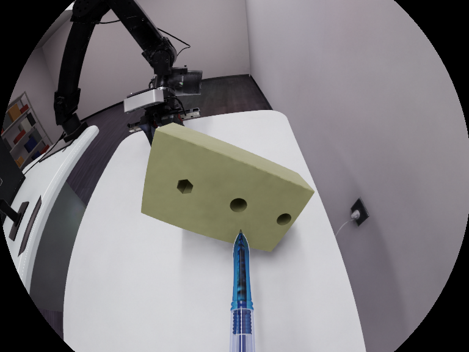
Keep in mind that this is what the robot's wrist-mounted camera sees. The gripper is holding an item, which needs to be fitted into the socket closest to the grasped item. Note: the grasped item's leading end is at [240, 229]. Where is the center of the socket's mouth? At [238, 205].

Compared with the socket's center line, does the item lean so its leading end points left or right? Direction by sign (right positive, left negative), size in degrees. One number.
3
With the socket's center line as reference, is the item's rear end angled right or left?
left
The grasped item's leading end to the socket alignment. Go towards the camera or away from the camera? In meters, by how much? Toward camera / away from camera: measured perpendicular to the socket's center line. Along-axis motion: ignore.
0.0068 m towards
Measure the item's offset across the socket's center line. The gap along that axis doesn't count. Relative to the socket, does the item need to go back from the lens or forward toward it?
Forward toward the lens, 6.8 mm.
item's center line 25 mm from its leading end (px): [241, 259]
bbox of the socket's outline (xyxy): [229, 198, 247, 212]
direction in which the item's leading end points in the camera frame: [0.01, -0.42, 0.91]
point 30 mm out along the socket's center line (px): [241, 233]
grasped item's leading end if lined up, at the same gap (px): [240, 221]
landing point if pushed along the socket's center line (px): [238, 212]
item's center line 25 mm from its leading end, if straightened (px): [243, 259]
